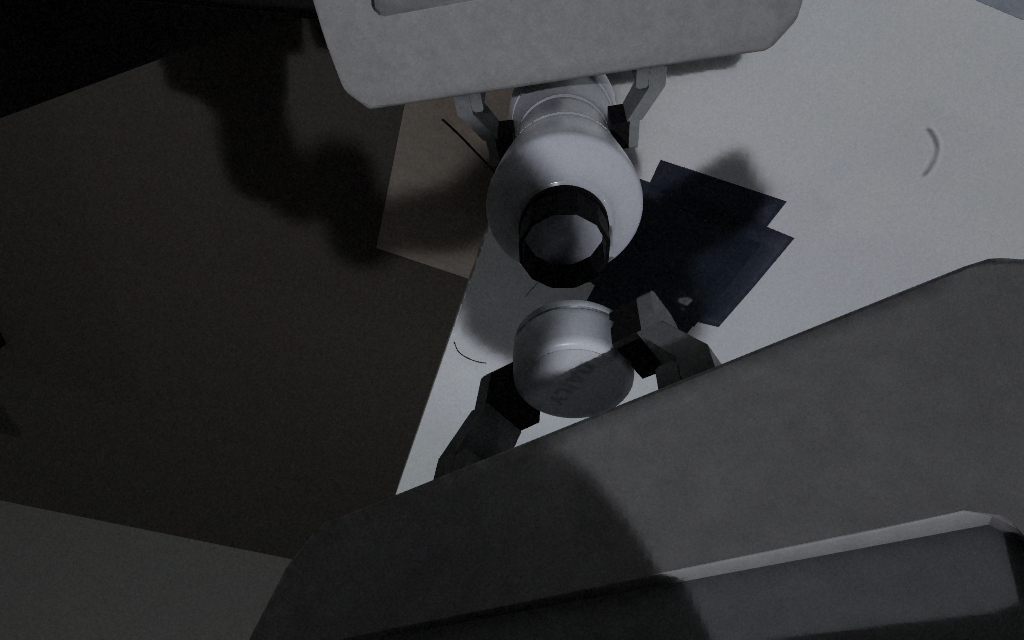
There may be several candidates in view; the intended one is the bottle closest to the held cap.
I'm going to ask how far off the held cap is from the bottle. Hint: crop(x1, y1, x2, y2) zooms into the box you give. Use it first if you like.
crop(460, 160, 740, 440)
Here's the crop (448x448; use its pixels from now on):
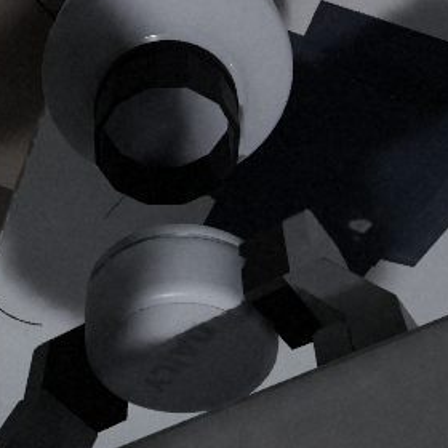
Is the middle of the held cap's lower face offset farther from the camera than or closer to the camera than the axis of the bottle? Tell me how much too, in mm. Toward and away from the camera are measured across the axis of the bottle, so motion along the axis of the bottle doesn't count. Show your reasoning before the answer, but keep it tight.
Leading end at [179, 294], bottle at [166, 147]
Gap along the axis ≈ 30.9 mm
Pushed straight on, it lands at [176, 207]
Its miss has a component of 60.7 px farther from the camera
Scale that way ≈ 3.41 px/mm
Offset = 60.7 / 3.41 = 17.8 mm
Final answer: Farther, 17.8 mm
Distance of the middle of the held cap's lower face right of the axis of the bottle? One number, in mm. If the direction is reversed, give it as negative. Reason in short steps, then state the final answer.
Leading end at [179, 294], bottle at [166, 147]
Gap along the axis ≈ 30.9 mm
Pushed straight on, it lands at [176, 207]
Its miss has a component of 8.8 px right
Scale that way ≈ 4.18 px/mm
Offset = 8.8 / 4.18 = 2.1 mm
Final answer: 2.1
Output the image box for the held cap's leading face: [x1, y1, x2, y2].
[87, 221, 273, 355]
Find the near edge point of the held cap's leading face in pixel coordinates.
[177, 222]
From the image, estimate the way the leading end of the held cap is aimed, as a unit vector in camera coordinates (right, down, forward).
[0.07, -0.66, 0.75]
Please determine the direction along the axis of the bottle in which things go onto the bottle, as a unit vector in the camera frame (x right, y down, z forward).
[0.07, -0.66, 0.75]
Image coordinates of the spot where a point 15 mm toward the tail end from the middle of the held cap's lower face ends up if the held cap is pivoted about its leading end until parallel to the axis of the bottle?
[180, 345]
